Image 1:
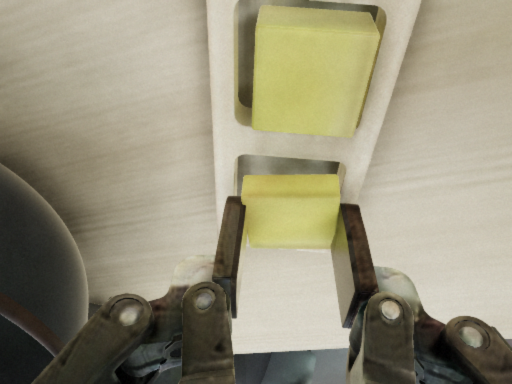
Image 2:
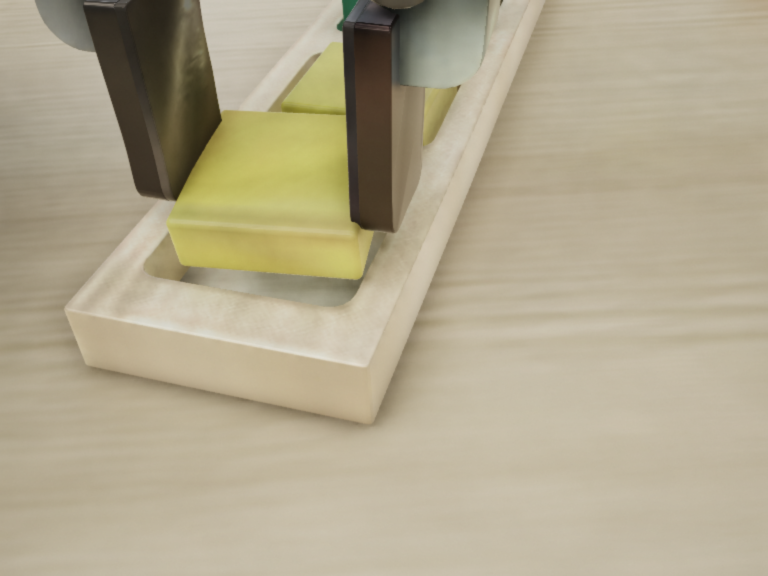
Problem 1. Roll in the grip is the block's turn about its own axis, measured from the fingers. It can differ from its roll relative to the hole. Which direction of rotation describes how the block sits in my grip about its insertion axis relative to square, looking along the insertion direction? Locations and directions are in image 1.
Counterclockwise
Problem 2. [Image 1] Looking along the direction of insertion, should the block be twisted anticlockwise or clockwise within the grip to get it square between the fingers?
clockwise
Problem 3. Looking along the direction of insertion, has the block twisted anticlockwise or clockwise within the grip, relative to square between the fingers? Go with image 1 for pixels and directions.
anticlockwise
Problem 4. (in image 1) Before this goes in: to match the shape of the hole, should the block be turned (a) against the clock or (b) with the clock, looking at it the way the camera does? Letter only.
b
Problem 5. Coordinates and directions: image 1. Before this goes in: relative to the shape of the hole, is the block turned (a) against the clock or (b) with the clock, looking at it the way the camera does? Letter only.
a
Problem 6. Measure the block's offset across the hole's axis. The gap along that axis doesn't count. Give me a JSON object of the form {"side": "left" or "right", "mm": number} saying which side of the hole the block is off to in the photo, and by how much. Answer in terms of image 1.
{"side": "right", "mm": 2.0}
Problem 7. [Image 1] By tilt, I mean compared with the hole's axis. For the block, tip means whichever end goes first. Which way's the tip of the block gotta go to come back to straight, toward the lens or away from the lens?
Away
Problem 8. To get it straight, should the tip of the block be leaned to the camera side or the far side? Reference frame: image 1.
Lean it 7° to the far side.
